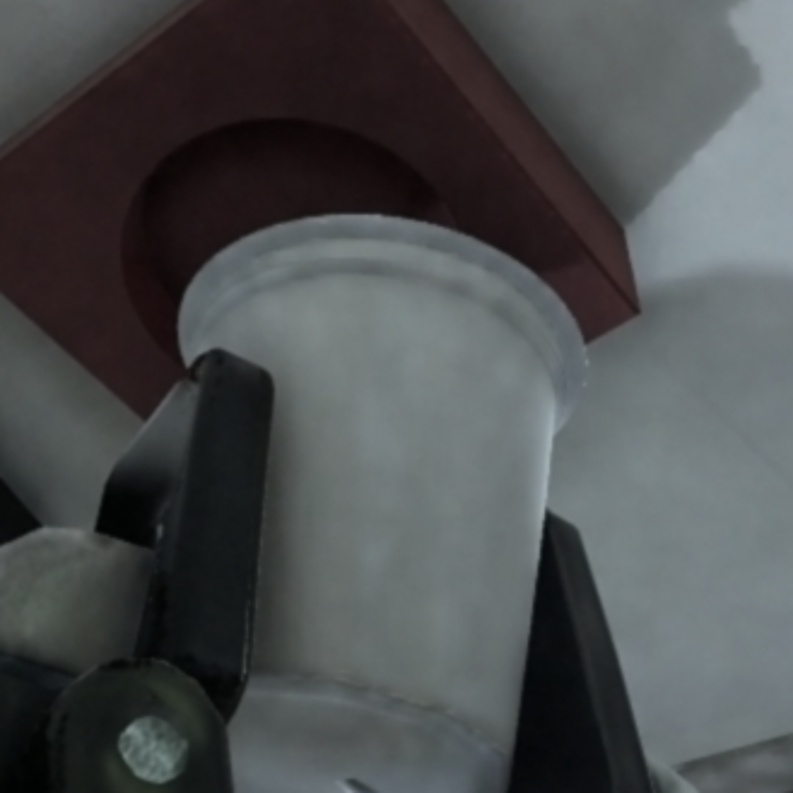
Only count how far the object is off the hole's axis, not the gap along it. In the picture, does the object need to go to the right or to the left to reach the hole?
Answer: It needs to go to the left.

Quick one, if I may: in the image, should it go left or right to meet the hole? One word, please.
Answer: left

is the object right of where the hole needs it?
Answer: yes

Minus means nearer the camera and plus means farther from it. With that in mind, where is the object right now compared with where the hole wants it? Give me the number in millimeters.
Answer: -8.0 mm

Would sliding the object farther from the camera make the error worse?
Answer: No

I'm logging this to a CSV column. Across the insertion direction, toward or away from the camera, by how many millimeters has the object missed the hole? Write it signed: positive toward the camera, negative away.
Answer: 8.0

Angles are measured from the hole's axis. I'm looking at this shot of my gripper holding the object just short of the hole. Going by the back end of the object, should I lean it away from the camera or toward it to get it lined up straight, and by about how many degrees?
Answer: Toward the camera, 13.9°
